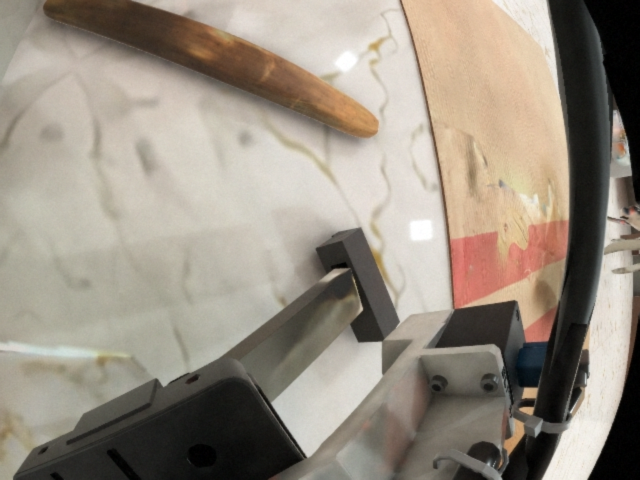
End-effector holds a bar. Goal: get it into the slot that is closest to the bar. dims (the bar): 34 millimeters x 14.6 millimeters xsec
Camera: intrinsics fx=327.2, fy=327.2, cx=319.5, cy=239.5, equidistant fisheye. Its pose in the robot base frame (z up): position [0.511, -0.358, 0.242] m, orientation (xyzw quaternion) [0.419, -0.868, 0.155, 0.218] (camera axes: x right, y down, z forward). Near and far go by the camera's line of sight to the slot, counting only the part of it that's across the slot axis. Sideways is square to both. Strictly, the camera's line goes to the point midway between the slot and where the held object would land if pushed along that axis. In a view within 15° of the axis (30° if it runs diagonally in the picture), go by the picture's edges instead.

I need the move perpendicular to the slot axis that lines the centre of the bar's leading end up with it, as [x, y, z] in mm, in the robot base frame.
[-0.5, 4.0, -11.4]
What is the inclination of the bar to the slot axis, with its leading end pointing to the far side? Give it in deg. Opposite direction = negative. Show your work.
If it were straight, the bar would be seen about 44° from end-on
It's seen about 45° from end-on
Its back end leans 45 - 44 = 1° to the far side, so its leading end points to the near side
Answer: -1
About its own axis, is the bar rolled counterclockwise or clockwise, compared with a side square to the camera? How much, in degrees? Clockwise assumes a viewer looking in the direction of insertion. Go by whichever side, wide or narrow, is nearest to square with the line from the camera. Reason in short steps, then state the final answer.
Across its leading end, its midline runs from (342, 268) to (355, 309)
Square to the camera, that would run from (333, 272) to (365, 306)
So it's rolled about 35° clockwise
Answer: 35 deg clockwise
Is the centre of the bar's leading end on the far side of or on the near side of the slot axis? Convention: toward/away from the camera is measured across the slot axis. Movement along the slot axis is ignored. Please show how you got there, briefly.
Leading end at (349, 289), slot at (346, 284)
Gap along the axis ≈ 14.0 mm
Pushed straight in, it lands at (358, 280)
Its miss has a component of 11.0 px to the near side
Scale that way ≈ 0.97 px/mm
Offset = 11.0 / 0.97 = 11.3 mm
Answer: near side
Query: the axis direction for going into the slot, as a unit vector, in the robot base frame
[-0.21, -0.93, -0.31]
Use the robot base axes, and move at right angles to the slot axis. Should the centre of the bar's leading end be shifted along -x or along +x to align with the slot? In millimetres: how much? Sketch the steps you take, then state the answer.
Move toward the bottom of the picture ≈ -4.1 mm, along [-0.91, 0.06, 0.42]
Move to the far side ≈ 11.4 mm, along [-0.37, 0.37, -0.85]
x: -4.1 × -0.91 + 11.4 × -0.37 = -0.5 mm
Answer: 0.5 mm -x
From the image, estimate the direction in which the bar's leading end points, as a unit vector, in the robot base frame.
[-0.20, -0.93, -0.29]
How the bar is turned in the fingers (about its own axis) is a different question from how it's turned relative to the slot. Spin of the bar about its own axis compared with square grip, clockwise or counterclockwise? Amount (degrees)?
10 deg clockwise
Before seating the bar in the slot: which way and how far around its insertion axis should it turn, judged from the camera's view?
counterclockwise 9°
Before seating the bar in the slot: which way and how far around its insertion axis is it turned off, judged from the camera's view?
clockwise 9°
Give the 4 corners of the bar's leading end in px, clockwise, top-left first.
(334, 268), (351, 267), (363, 309), (347, 308)
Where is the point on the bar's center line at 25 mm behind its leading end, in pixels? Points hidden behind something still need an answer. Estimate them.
(329, 307)
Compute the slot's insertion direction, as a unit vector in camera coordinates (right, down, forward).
[0.57, -0.36, 0.74]
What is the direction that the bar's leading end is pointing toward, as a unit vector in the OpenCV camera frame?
[0.58, -0.37, 0.72]
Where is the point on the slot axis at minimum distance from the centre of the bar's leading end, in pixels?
(337, 292)
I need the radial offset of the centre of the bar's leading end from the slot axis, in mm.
12.1
